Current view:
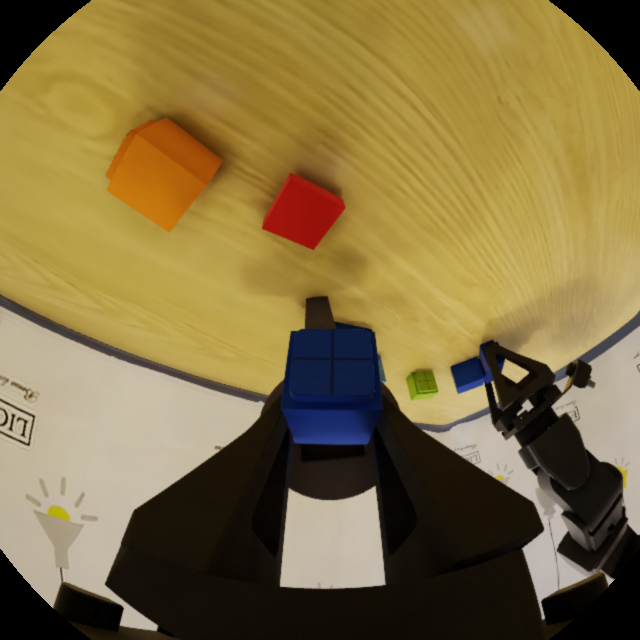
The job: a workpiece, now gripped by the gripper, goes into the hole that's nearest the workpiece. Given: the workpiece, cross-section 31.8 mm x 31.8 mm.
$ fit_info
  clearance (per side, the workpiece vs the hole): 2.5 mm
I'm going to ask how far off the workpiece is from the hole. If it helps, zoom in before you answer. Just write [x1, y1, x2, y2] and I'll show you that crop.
[280, 320, 440, 480]
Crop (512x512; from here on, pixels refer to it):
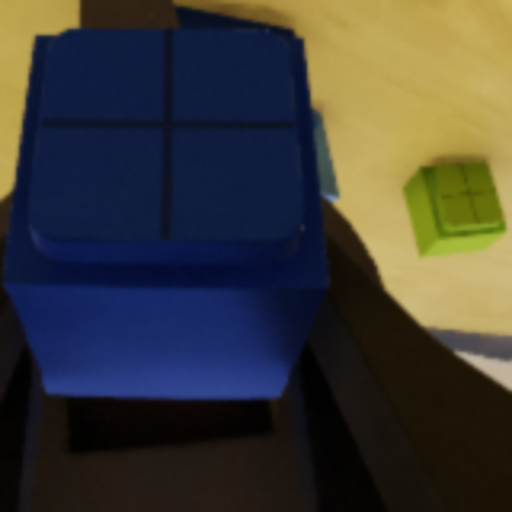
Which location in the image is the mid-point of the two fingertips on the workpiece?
(163, 259)
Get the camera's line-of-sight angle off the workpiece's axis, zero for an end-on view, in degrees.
23°
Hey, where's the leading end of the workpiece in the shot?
(166, 293)
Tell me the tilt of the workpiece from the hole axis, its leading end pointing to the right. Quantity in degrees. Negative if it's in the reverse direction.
-1
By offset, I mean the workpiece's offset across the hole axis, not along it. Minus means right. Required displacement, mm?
1.2 mm
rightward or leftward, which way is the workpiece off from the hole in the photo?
rightward
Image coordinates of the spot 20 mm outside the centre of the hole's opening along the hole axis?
(158, 309)
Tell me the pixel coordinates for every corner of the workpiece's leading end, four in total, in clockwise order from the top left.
(63, 195), (271, 198), (281, 398), (46, 394)
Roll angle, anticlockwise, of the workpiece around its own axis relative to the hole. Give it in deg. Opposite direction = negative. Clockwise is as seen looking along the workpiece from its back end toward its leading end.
-7
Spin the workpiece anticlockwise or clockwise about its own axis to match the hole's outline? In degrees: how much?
Anticlockwise, 7°
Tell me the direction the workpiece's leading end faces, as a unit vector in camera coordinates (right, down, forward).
[0.03, 0.68, 0.74]
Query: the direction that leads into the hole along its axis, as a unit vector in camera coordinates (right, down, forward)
[0.06, 0.60, 0.80]
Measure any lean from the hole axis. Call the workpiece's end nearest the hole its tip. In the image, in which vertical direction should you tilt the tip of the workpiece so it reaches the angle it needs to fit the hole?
Up
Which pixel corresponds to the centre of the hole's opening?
(161, 341)
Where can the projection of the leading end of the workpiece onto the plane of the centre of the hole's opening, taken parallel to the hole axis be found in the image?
(168, 342)
